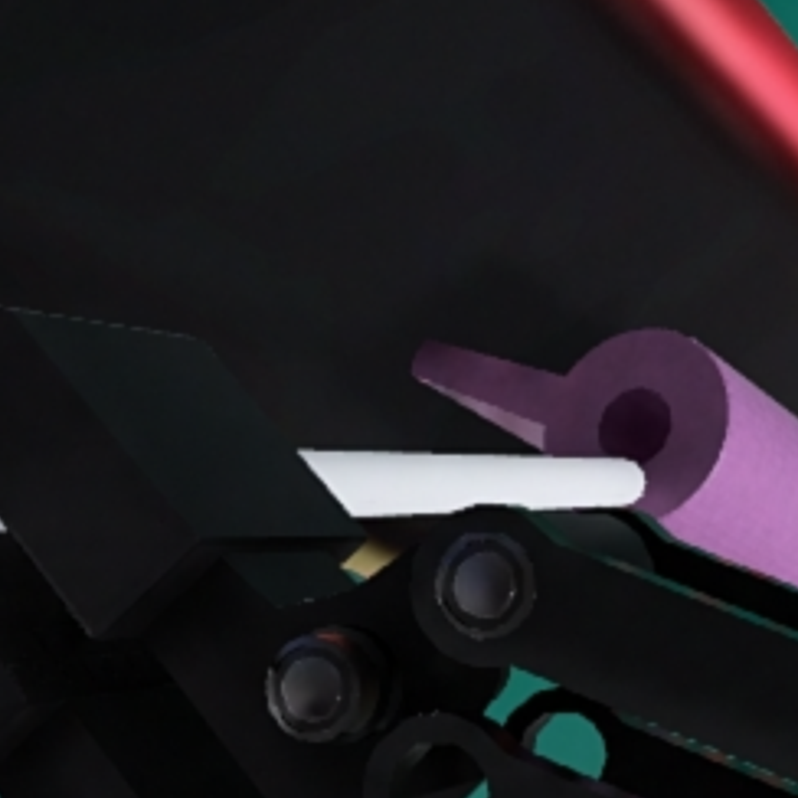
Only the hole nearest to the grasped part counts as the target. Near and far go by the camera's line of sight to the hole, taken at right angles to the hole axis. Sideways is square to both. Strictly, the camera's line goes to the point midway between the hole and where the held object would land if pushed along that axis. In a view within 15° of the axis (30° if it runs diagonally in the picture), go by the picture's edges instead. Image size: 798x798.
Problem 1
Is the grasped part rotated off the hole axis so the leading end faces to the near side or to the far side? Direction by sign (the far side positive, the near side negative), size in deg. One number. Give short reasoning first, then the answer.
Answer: Leading end at [625, 482]
50 mm back along its center line: [421, 483]
If it were straight, that would be at [330, 307]
The difference has a component of 146.5 px to the near side
At about 9.81 px/mm, that's 146.5 / 9.81 = 14.9 mm
Its back end leans asin(14.9 / 50) = 17° that way, so its leading end points to the far side
So: 17
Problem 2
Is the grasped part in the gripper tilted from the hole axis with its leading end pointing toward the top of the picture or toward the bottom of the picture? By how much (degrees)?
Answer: up, 9°
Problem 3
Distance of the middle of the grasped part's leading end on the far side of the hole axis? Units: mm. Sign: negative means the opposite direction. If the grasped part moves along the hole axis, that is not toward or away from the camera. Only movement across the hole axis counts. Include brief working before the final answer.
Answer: Leading end at [625, 482], hole at [634, 427]
Gap along the axis ≈ 1.6 mm
Pushed straight in, it lands at [632, 486]
Its miss has a component of 30.2 px to the near side
Scale that way ≈ 8.09 px/mm
Offset = 30.2 / 8.09 = 3.7 mm
So: -3.7
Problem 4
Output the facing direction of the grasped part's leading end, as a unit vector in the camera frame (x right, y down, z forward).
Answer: [0.20, -0.01, 0.98]
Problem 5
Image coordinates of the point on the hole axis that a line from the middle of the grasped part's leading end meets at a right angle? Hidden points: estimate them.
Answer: [627, 422]
